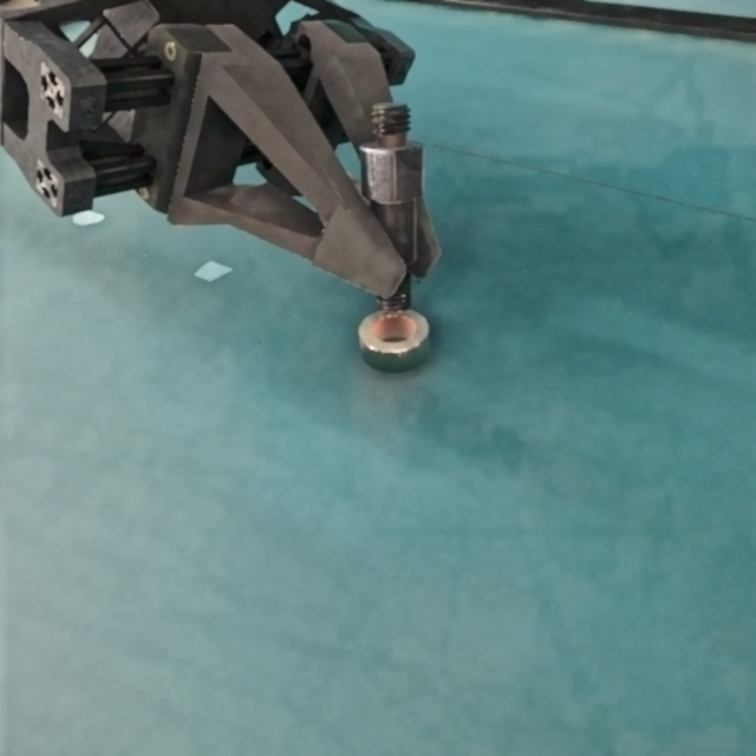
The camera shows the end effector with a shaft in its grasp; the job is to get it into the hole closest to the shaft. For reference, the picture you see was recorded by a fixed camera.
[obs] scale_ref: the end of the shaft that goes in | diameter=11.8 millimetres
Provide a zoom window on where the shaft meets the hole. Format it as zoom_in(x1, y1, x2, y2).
zoom_in(280, 150, 510, 380)
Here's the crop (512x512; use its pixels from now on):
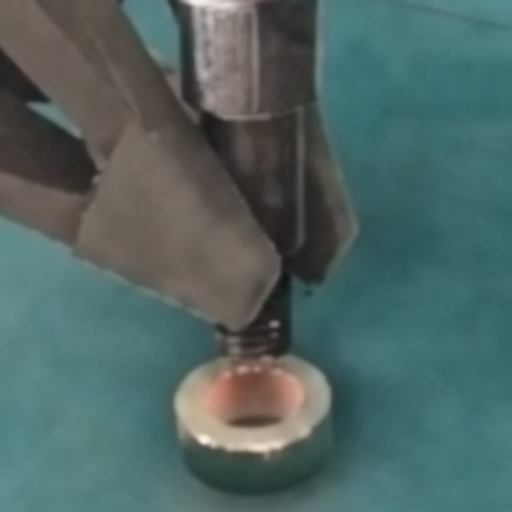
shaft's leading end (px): (251,355)
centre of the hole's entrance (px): (252,397)
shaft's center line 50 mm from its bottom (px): (247,25)
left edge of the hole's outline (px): (205,401)
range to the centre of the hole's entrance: 23.6 cm

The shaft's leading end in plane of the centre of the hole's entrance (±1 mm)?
no
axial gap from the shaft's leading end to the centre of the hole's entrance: 8.4 mm
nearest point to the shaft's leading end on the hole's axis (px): (249,355)
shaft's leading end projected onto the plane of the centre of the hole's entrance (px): (254,396)
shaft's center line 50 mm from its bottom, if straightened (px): (230,56)

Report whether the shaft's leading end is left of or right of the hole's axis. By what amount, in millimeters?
right, 0.3 mm

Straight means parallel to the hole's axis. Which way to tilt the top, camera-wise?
Toward the camera.

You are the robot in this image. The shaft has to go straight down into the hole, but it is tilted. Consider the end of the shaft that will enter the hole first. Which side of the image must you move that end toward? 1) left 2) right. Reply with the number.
2
